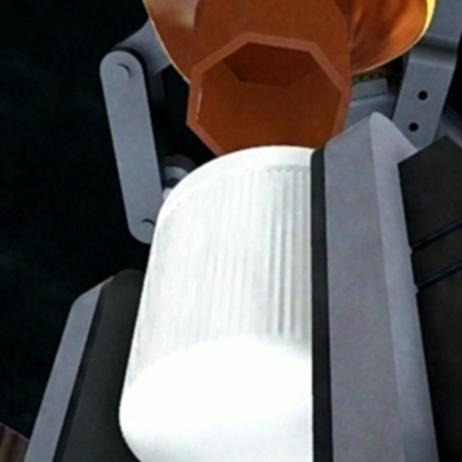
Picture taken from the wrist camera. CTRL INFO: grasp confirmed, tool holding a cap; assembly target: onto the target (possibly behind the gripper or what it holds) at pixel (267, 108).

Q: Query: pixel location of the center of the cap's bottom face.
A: (283, 246)
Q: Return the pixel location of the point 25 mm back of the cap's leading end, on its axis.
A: (276, 440)
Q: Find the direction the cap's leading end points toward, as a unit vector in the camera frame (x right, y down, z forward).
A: [0.03, -0.70, 0.71]
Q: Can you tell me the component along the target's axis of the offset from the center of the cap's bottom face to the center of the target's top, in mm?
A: 25.3 mm
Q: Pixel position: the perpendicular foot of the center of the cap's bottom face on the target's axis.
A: (260, 232)
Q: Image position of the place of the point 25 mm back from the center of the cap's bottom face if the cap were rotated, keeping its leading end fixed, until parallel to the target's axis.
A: (278, 435)
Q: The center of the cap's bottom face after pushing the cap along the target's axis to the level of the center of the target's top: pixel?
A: (286, 121)
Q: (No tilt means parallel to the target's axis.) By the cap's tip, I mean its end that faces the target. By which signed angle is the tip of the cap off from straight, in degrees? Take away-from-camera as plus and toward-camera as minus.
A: -2°
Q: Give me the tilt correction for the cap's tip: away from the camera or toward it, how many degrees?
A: Away from the camera, 2°
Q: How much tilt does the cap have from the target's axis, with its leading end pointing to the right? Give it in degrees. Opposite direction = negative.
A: 0
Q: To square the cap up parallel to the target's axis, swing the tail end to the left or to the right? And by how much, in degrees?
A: 0°
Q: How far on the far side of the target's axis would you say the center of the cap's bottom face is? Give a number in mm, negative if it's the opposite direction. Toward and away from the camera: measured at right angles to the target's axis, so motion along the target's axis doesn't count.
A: 1.9
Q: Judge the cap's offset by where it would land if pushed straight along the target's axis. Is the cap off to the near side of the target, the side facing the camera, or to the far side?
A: far
